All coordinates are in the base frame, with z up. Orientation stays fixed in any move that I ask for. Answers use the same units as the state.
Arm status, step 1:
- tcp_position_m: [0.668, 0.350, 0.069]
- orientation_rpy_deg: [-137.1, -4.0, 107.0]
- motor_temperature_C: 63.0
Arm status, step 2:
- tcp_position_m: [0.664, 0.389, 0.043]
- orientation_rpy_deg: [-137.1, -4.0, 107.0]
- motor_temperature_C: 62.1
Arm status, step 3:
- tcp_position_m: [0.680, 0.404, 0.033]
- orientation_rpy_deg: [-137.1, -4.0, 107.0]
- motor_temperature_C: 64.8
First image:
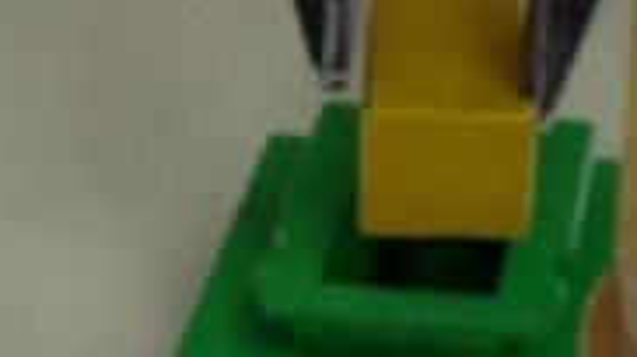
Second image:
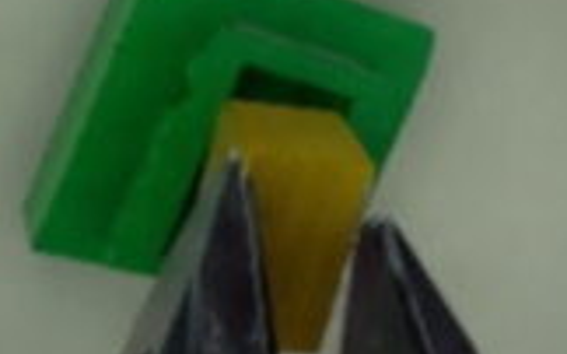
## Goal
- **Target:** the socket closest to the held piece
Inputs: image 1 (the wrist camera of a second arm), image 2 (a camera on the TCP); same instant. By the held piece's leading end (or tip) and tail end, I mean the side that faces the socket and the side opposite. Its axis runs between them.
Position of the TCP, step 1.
[0.668, 0.350, 0.069]
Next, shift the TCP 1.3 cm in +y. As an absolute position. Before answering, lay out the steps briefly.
Now at [0.680, 0.404, 0.033]
Move by [0.000, 0.013, 0.000]
x: 0.680 + 0.000 = 0.680
y: 0.404 + 0.013 = 0.417
z: 0.033 + 0.000 = 0.033
So: [0.680, 0.417, 0.033]
